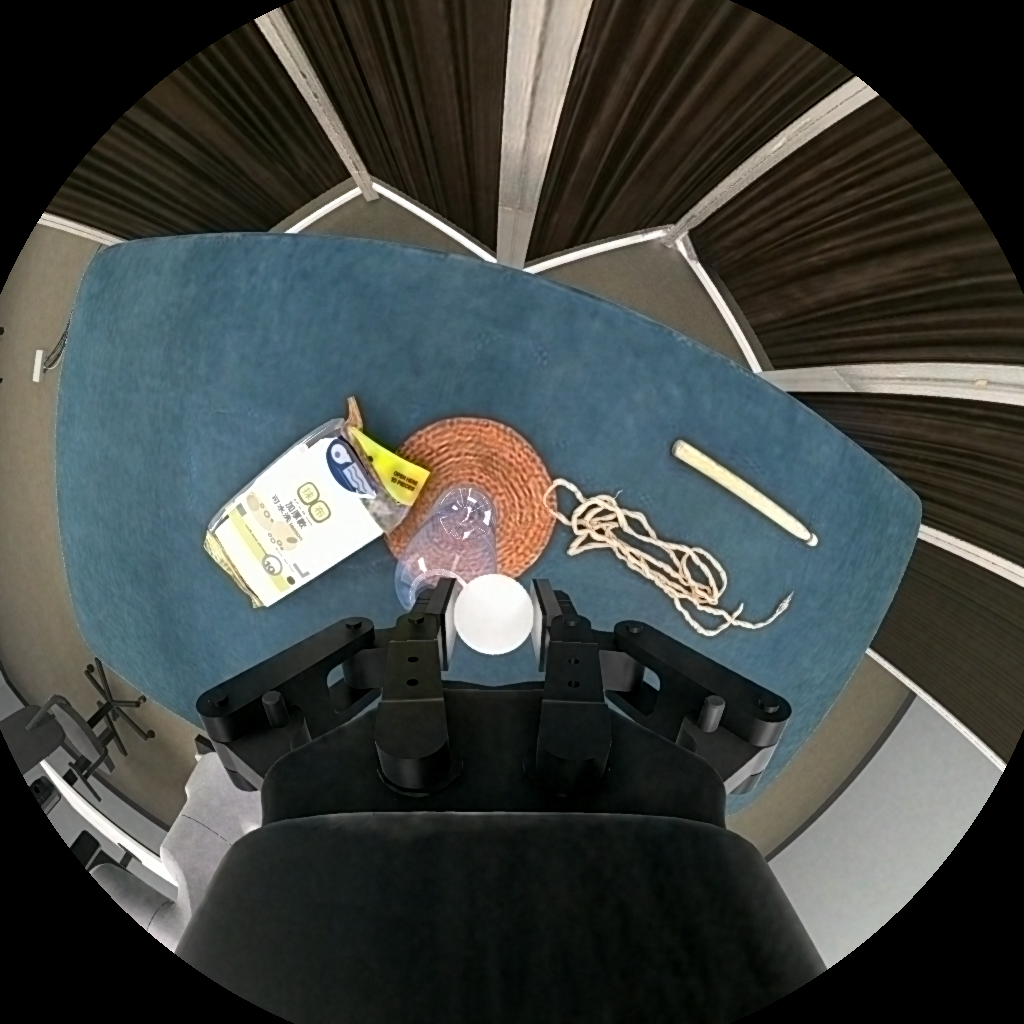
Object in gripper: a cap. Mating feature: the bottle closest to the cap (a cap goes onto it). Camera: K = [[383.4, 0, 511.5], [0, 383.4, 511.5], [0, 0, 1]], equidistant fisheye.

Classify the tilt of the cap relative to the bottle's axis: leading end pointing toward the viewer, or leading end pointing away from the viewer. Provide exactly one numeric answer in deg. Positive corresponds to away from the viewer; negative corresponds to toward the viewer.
20
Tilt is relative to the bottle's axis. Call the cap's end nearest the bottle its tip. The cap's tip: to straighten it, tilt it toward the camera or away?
Toward, by 20°.
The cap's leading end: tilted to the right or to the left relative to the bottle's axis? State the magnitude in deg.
right, 3°
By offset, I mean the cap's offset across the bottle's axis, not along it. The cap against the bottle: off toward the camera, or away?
toward the camera
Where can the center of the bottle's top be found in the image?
(440, 598)
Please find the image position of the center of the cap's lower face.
(493, 612)
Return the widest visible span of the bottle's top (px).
65 px
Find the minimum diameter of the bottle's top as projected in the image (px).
56 px
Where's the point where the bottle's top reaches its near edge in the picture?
(443, 569)
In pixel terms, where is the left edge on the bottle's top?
(408, 593)
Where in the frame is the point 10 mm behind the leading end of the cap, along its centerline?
(493, 616)
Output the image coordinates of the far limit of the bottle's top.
(437, 626)
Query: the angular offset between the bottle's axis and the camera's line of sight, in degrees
29°
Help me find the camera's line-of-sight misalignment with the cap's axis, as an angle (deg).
9°
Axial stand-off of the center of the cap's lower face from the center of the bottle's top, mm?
24.4 mm
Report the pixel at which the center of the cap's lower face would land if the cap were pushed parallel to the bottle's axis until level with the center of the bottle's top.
(493, 586)
